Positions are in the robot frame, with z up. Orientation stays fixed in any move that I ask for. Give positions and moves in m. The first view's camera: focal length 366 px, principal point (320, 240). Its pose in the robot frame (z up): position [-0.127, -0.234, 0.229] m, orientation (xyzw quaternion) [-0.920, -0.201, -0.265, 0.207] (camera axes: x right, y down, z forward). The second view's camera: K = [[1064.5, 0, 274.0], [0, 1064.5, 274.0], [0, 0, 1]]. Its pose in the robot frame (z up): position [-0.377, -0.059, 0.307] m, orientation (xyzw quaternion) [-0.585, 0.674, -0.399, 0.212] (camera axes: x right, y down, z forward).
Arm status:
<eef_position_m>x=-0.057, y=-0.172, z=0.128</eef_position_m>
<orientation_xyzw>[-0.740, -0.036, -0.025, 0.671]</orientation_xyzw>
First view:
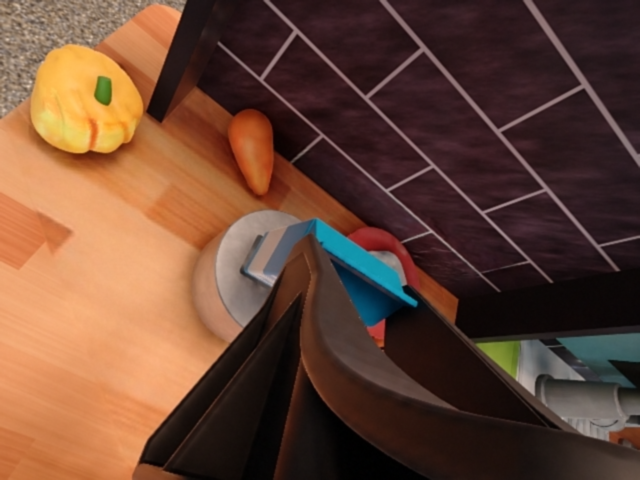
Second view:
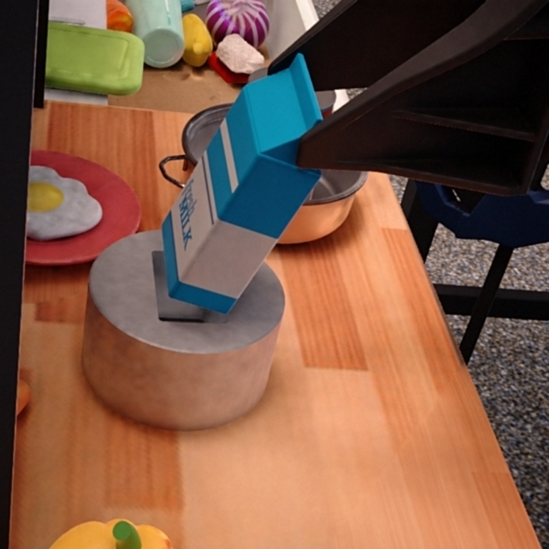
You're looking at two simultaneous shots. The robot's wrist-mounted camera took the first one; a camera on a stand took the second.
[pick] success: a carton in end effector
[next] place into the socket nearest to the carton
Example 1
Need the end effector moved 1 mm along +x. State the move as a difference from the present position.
x=0.001, y=0.000, z=0.000
